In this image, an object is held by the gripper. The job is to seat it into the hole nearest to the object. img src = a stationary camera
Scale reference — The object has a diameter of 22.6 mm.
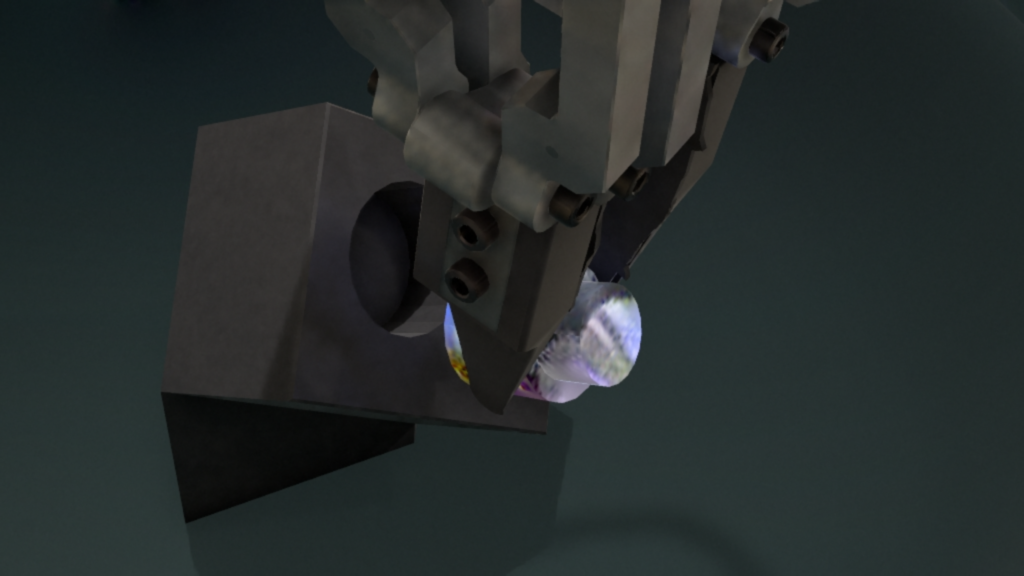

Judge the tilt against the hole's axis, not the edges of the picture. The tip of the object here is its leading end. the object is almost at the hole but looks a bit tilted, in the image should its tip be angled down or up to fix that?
its tip should be angled down.

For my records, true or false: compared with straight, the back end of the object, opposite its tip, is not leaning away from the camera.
False

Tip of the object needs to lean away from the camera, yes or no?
Yes

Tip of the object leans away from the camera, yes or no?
No

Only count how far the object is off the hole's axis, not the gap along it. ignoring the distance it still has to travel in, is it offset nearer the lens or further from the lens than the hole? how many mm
nearer the lens, 1.0 mm

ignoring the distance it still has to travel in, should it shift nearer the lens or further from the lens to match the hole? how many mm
further from the lens, 1.0 mm

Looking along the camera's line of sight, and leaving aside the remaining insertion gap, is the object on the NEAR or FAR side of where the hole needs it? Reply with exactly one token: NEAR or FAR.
NEAR

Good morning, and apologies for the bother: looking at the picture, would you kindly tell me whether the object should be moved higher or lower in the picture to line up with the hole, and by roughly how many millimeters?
Higher, by 11.4 mm
